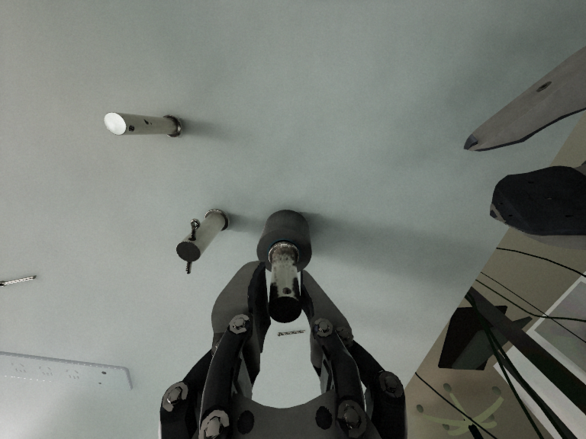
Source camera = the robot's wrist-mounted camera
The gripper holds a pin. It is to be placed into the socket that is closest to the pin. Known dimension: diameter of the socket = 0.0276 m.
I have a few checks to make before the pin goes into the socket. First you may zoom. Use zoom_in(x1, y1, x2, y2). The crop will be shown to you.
zoom_in(200, 210, 340, 350)
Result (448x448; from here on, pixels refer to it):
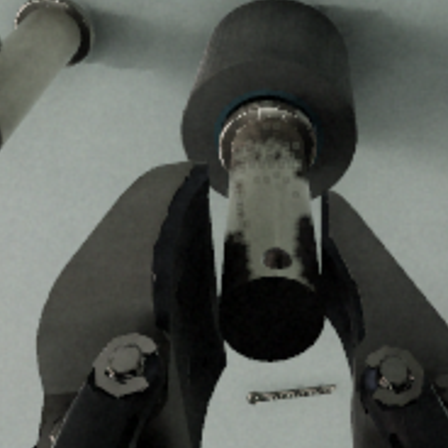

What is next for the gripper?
Swing the pin's rear end 3.8° left and 4.8° to the far side, pivoting on its leading end. Move the pin 1.8 mm to the far side. Then guide it straight in.
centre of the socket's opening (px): [268, 137]
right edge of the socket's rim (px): [317, 143]
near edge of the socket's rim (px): [273, 95]
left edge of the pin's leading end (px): [219, 140]
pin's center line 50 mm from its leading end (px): [270, 266]
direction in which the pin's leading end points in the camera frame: [-0.05, -0.33, 0.94]
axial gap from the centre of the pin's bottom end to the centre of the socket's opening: 5.5 mm
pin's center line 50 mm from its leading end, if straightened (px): [252, 281]
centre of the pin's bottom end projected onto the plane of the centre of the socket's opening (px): [268, 132]
